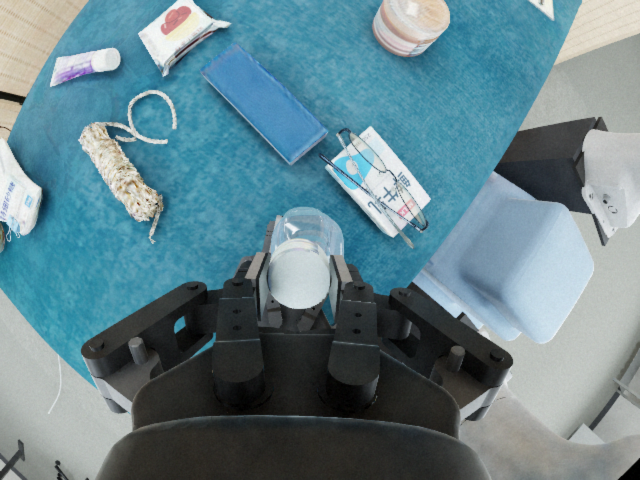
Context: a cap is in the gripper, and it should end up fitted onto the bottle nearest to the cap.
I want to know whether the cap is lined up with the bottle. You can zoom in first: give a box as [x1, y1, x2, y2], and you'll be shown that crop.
[230, 210, 350, 330]
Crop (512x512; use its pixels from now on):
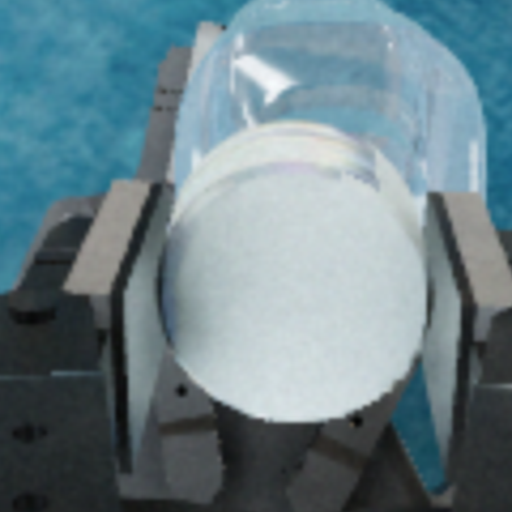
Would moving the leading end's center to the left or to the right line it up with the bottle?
right
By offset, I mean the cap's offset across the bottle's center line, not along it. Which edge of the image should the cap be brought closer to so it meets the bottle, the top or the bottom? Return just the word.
top
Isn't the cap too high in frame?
No
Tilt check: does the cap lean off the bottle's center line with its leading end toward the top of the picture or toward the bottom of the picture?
up
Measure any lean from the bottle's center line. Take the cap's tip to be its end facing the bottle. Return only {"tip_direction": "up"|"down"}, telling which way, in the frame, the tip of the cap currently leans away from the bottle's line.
{"tip_direction": "up"}
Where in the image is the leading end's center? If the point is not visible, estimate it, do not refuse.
(296, 244)
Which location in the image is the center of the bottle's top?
(337, 227)
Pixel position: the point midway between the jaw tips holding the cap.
(294, 274)
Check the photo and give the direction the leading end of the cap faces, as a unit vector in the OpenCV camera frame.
[-0.06, -0.30, 0.95]
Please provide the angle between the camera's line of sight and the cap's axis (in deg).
23
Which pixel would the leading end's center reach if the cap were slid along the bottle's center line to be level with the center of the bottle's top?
(296, 239)
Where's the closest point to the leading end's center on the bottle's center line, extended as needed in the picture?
(338, 231)
